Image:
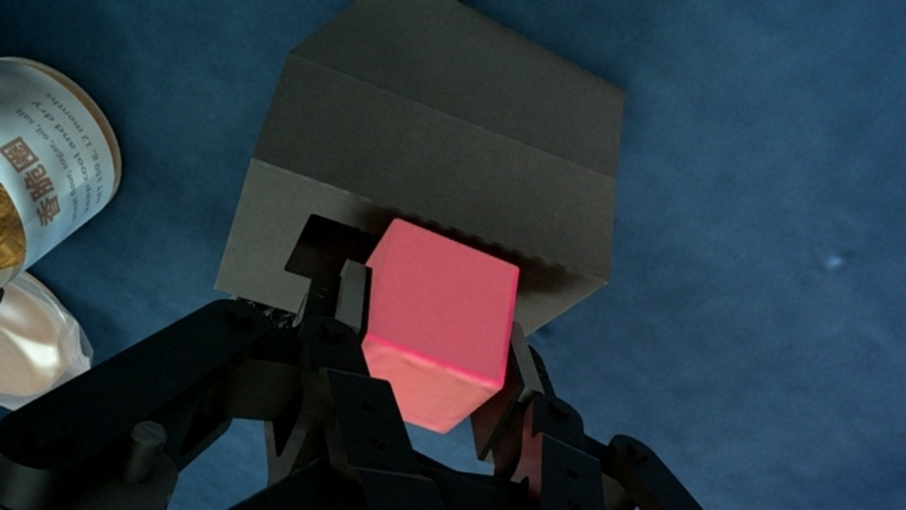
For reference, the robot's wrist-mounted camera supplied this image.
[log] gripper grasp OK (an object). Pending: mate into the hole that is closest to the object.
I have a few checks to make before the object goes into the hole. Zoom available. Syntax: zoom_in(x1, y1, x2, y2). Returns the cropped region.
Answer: zoom_in(160, 0, 670, 510)
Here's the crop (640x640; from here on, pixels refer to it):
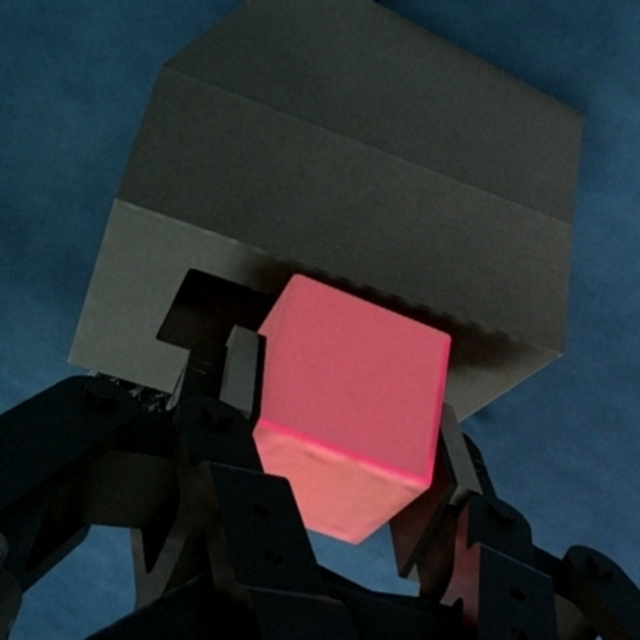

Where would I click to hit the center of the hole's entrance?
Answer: [255, 333]

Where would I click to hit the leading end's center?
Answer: [343, 344]

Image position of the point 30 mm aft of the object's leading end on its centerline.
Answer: [316, 464]

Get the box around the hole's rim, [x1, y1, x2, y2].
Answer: [154, 267, 366, 386]

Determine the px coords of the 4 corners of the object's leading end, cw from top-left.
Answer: [295, 269], [453, 333], [383, 406], [242, 353]

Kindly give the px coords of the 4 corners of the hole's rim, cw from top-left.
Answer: [189, 267], [366, 326], [308, 386], [154, 339]

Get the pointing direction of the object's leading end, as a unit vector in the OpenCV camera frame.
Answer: [0.16, -0.79, 0.59]

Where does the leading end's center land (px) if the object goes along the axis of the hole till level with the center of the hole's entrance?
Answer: [345, 329]

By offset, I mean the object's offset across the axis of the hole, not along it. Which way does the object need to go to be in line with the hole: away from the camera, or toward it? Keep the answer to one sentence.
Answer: It needs to go away from the camera.

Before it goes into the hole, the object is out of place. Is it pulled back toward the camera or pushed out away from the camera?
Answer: Pulled back

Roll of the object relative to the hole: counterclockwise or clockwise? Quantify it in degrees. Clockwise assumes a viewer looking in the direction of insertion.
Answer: 0 deg

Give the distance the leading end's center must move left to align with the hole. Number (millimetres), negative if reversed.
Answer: 20

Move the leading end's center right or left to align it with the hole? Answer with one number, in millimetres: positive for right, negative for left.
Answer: -20

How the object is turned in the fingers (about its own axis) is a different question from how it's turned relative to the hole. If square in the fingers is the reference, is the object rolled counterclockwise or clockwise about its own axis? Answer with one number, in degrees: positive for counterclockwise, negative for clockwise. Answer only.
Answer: -1

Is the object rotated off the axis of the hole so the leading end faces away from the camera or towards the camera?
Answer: away

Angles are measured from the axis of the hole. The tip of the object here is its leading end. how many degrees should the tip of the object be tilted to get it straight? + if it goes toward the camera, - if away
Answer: +8°

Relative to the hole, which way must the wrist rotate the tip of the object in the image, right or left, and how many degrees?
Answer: Left, 2 degrees

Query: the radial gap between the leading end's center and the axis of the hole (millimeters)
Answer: 23 mm
